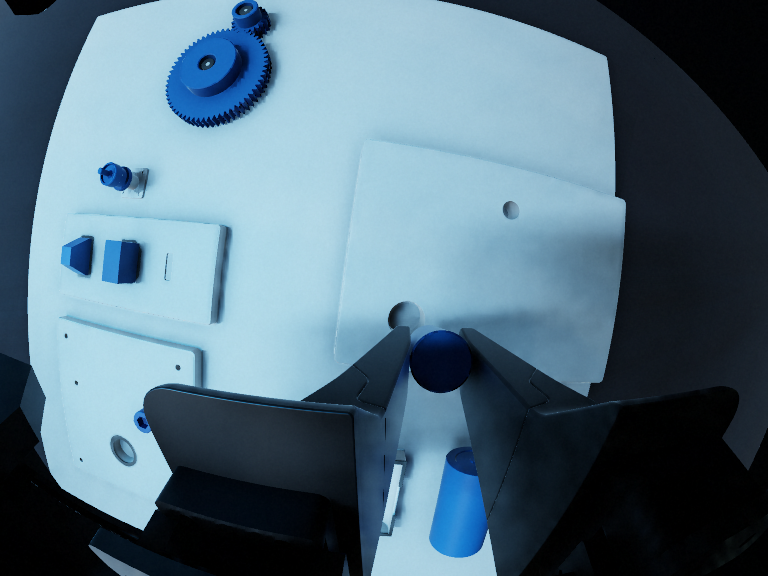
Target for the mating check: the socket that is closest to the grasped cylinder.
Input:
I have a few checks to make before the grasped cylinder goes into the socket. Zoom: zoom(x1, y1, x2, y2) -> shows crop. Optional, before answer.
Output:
zoom(340, 280, 490, 430)
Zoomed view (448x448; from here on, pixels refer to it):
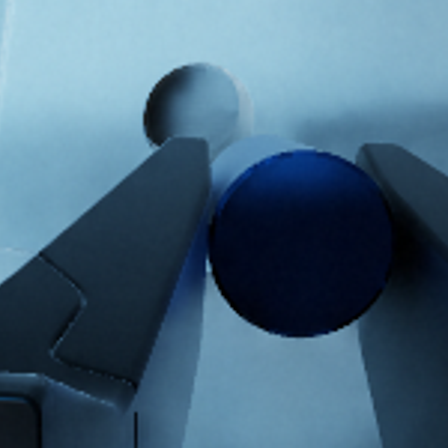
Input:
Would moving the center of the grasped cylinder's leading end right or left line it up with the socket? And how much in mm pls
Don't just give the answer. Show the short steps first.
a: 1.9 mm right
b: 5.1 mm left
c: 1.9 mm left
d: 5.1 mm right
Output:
Leading end at [264, 195], socket at [199, 118]
Gap along the axis ≈ 27.4 mm
Pushed straight in, it lands at [231, 157]
Its miss has a component of 32.8 px right
Scale that way ≈ 6.46 px/mm
Offset = 32.8 / 6.46 = 5.1 mm
So: b
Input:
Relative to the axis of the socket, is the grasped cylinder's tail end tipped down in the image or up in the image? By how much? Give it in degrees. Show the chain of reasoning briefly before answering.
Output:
Leading end at [264, 195]
30 mm back along its center line: [284, 220]
If it were straight, that would be at [318, 258]
The difference has a component of 38.2 px up in the image
At about 9.6 px/mm, that's 38.2 / 9.6 = 4.0 mm
Its tail end leans asin(4.0 / 30) = 8° that way, so its leading end points down in the image
So: up, 8°
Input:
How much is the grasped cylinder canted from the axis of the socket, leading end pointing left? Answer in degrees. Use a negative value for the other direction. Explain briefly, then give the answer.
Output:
Leading end at [264, 195]
30 mm back along its center line: [284, 220]
If it were straight, that would be at [318, 258]
The difference has a component of 34.4 px left
At about 9.72 px/mm, that's 34.4 / 9.72 = 3.5 mm
Its tail end leans asin(3.5 / 30) = 7° that way, so its leading end points right
So: -7
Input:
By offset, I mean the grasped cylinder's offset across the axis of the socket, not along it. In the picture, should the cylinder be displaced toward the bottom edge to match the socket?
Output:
No
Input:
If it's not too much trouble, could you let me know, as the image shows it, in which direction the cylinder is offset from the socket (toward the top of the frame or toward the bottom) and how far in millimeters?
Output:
Toward the bottom of the frame, 6.1 mm
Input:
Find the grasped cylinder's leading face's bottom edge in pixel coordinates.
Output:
[263, 256]
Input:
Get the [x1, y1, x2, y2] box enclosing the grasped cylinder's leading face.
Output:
[203, 134, 324, 255]
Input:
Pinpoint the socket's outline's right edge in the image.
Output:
[253, 118]
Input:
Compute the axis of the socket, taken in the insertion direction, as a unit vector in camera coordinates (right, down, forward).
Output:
[-0.06, -0.05, 1.00]
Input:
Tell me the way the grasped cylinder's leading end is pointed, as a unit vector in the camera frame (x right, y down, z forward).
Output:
[0.06, 0.08, 1.00]
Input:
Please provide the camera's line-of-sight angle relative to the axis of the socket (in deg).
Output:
11°
